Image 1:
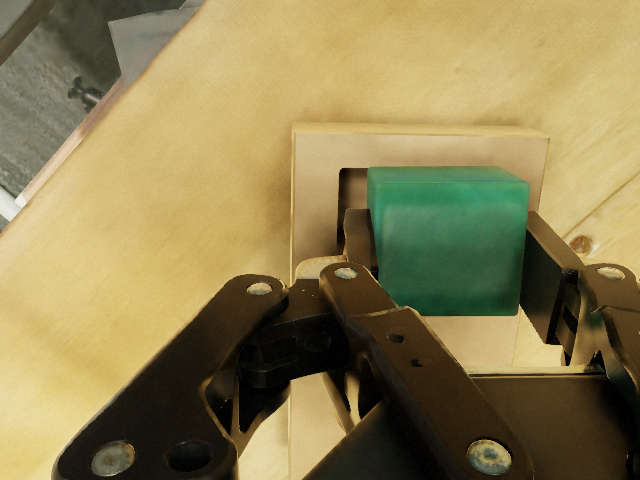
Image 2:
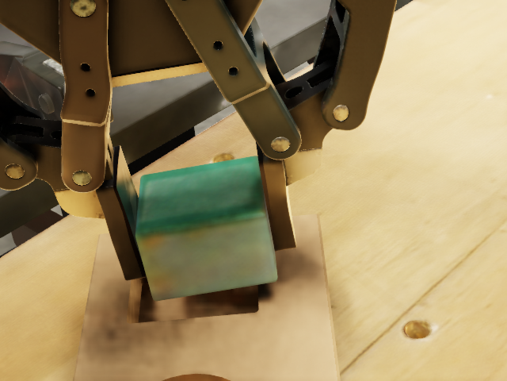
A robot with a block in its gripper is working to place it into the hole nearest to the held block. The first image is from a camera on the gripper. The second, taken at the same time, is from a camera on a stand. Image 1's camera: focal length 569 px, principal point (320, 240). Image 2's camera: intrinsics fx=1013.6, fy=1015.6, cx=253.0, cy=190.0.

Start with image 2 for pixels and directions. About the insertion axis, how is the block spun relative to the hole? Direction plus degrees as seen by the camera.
CCW 2°
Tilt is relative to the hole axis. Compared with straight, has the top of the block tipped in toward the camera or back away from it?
It has tipped 4 degrees back away from the camera.
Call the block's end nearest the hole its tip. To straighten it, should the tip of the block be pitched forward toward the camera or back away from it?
The tip should be pitched back away from the camera.
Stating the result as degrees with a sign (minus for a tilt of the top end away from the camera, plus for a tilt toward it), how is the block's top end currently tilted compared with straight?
-4°
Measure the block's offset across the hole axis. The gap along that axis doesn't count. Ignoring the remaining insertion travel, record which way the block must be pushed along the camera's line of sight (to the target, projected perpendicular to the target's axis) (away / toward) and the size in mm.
Toward, 2 mm
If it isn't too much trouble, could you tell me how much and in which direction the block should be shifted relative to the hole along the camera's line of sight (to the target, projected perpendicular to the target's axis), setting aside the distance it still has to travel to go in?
2 mm toward the camera
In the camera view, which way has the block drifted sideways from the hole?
To the right
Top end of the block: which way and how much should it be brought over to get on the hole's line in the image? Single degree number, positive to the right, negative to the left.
3°
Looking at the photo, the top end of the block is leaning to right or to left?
left
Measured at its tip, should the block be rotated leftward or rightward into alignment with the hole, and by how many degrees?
Leftward, 3°
